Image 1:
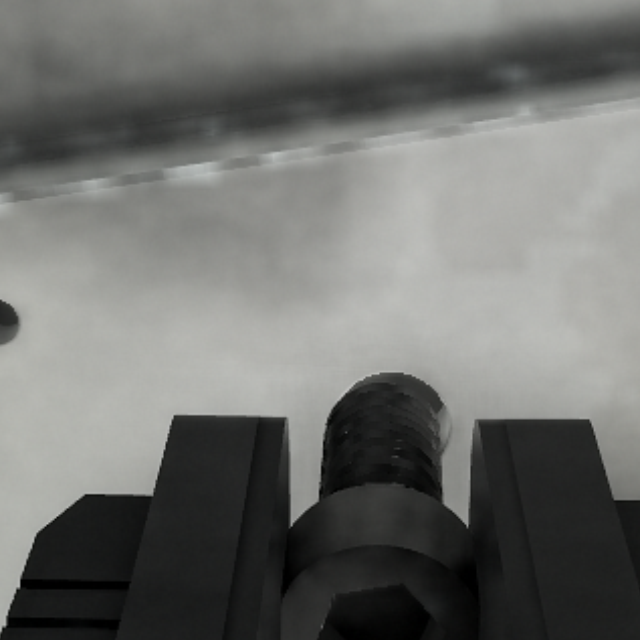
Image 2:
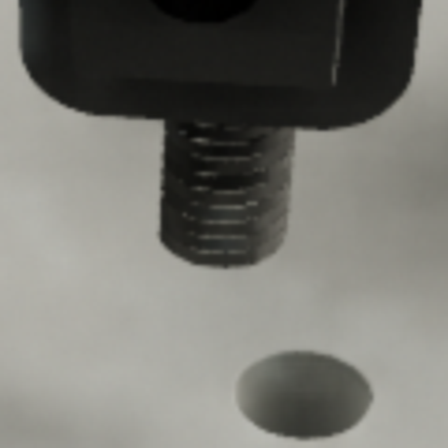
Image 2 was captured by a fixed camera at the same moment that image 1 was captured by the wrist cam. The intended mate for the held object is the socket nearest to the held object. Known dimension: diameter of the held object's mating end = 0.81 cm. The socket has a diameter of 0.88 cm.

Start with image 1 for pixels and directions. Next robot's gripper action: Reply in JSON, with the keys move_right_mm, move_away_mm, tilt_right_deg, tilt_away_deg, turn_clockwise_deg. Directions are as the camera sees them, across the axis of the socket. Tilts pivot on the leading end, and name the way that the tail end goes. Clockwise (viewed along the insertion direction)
{"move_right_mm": 0.7, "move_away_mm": 5.7, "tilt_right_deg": -1, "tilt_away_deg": -1, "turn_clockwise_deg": 0}
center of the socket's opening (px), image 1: (391, 427)
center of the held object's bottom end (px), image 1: (382, 434)
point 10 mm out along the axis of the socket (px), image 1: (387, 482)
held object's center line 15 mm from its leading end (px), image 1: (380, 533)
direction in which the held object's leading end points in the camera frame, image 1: [0.02, -0.39, 0.92]
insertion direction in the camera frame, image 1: [0.05, -0.38, 0.92]
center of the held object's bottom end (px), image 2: (222, 236)
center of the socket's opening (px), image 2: (302, 393)
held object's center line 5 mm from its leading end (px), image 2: (226, 178)
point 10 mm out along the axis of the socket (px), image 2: (309, 287)
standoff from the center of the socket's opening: 14.2 mm
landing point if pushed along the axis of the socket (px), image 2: (216, 388)
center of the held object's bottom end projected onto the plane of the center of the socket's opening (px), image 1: (388, 359)
